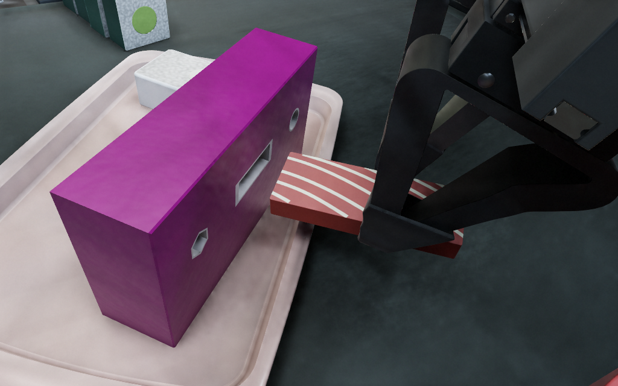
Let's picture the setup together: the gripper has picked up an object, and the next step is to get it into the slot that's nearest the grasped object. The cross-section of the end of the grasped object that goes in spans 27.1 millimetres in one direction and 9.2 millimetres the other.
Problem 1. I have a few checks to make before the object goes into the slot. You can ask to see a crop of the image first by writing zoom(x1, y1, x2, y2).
zoom(220, 40, 440, 260)
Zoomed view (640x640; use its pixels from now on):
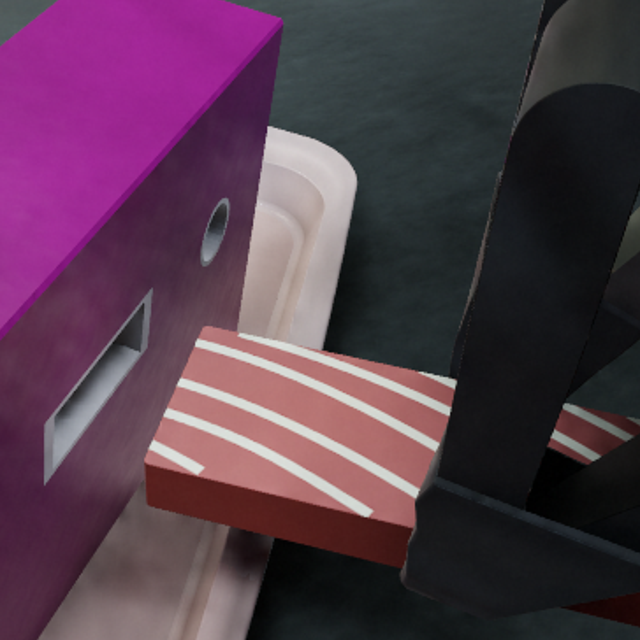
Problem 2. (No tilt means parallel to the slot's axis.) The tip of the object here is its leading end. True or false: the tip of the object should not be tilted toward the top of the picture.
False
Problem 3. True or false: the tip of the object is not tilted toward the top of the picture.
True
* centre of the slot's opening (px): (100, 382)
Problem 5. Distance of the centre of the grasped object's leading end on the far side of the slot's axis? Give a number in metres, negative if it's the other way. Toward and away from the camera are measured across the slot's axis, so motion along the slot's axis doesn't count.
0.000
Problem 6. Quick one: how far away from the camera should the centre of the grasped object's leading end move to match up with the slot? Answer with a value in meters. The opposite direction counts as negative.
0.000
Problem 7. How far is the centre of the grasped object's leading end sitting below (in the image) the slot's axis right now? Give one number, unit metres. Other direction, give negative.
0.000
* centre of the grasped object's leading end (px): (173, 412)
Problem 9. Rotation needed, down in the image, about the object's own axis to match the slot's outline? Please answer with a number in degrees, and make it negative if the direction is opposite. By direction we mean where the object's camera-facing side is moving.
-6
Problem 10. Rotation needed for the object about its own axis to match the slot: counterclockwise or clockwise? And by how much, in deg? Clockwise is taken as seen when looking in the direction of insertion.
clockwise, 6 degrees
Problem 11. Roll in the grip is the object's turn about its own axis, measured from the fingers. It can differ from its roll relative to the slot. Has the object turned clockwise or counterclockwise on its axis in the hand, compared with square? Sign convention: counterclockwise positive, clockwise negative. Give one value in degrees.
6
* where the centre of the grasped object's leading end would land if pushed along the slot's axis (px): (100, 384)
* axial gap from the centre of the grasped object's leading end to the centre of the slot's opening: 0.011 m
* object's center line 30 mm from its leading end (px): (383, 461)
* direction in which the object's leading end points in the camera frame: [-0.96, -0.23, 0.16]
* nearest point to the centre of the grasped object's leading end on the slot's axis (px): (174, 409)
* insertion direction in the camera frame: [-0.92, -0.34, 0.17]
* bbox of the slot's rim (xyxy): [53, 300, 145, 469]
